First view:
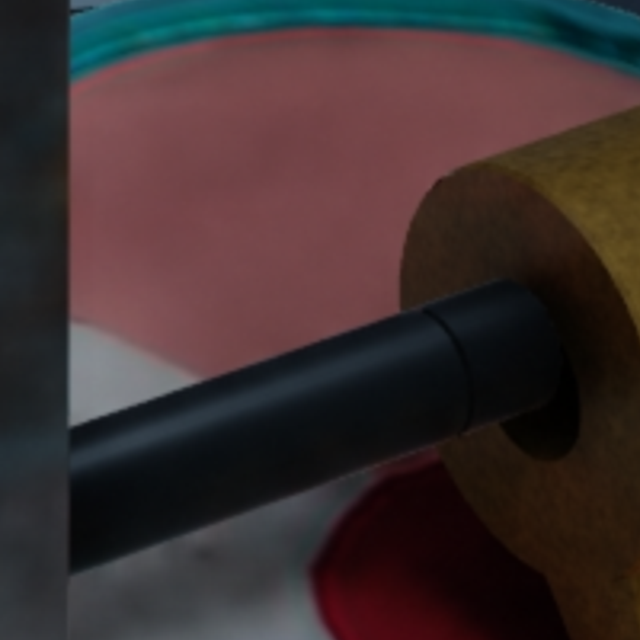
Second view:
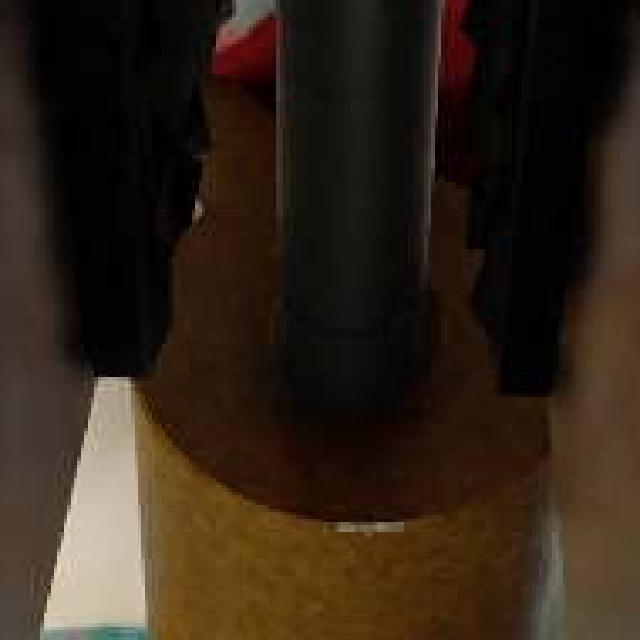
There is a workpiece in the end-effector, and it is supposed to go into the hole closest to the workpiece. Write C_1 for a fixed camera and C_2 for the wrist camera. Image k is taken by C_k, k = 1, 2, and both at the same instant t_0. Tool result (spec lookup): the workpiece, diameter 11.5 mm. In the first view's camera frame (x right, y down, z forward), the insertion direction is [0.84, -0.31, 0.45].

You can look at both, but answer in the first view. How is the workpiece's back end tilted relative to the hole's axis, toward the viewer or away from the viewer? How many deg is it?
1 degree toward

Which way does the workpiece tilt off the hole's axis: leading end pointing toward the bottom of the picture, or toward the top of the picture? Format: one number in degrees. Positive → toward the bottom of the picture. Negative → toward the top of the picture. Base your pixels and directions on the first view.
+1

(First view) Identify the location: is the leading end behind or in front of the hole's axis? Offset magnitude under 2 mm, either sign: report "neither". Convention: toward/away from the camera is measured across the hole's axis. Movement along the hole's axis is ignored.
in front
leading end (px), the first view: (523, 341)
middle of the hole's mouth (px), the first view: (526, 379)
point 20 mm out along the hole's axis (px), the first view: (338, 450)
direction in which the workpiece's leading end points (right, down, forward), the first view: [0.83, -0.29, 0.47]
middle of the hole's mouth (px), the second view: (359, 322)
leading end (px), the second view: (350, 358)
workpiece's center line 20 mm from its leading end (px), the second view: (354, 182)
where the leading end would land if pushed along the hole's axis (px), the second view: (349, 366)
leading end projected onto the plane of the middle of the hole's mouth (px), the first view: (533, 337)
